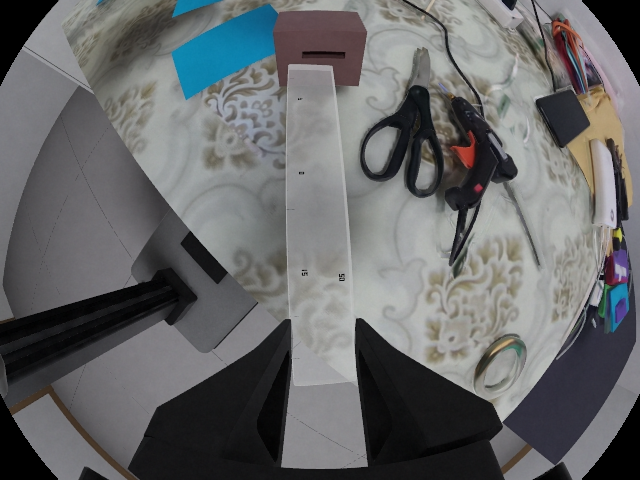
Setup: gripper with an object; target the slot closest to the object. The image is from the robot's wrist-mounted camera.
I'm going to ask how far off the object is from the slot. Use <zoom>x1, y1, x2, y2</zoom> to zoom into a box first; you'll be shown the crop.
<zoom>220, 20, 400, 200</zoom>
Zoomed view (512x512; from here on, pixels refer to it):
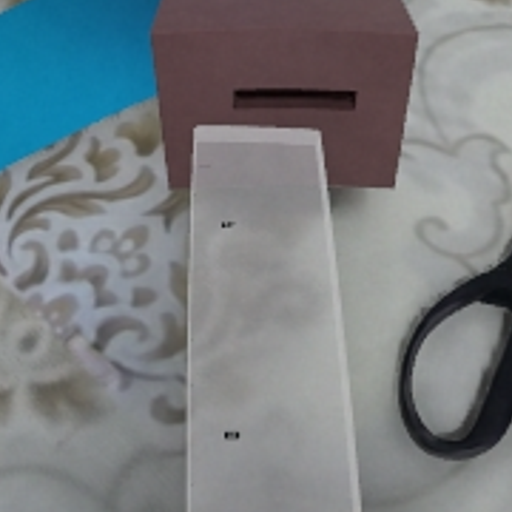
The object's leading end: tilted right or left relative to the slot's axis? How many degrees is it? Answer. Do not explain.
Left, 1°
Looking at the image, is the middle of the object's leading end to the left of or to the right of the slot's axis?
Left
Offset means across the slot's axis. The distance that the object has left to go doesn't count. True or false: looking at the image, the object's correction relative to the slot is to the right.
True
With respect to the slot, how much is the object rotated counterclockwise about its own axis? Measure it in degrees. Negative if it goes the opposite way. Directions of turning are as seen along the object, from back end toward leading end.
-5
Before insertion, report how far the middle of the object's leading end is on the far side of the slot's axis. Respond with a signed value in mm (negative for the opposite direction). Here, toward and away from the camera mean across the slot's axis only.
3.5
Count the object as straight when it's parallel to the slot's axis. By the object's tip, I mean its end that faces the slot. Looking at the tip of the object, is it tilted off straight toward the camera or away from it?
Toward
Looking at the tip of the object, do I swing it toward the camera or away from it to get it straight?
Away
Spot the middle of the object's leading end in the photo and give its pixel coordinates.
(256, 133)
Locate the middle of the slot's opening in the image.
(294, 99)
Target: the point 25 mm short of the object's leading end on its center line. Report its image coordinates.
(259, 200)
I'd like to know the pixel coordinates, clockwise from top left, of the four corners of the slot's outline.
(231, 89), (357, 90), (355, 110), (232, 109)
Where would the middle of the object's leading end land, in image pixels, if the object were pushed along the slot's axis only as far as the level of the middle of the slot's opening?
(256, 111)
